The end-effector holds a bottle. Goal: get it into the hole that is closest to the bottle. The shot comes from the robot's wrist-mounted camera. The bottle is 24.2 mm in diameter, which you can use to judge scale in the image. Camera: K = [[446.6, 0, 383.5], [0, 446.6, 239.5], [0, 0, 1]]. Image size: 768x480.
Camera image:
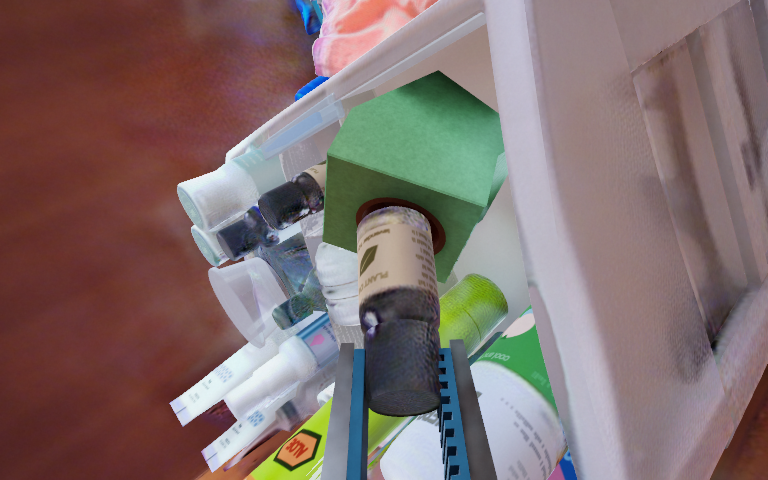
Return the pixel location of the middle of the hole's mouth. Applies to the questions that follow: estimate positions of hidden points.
x=399, y=230
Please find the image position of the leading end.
x=393, y=228
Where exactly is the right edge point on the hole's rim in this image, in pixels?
x=437, y=244
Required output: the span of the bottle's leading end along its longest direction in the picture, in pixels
73
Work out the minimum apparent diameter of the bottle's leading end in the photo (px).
48
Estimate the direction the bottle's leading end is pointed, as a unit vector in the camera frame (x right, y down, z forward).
[-0.04, -0.77, 0.64]
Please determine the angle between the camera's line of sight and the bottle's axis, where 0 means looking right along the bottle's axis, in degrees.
49
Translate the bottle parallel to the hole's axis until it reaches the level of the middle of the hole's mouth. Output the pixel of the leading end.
x=398, y=214
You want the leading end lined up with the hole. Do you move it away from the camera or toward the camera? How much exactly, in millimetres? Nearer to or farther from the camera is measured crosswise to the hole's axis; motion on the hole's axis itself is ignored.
8.1 mm away
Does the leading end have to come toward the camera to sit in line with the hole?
no
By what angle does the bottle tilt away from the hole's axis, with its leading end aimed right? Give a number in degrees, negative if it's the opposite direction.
-18
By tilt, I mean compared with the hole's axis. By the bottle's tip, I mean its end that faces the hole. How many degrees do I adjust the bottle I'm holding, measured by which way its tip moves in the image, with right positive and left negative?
18°
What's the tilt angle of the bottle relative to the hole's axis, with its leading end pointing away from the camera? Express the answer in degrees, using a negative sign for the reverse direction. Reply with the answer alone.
7
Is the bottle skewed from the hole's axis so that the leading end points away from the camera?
yes
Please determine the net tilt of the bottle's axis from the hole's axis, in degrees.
20
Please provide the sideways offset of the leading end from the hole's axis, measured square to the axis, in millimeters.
8.4
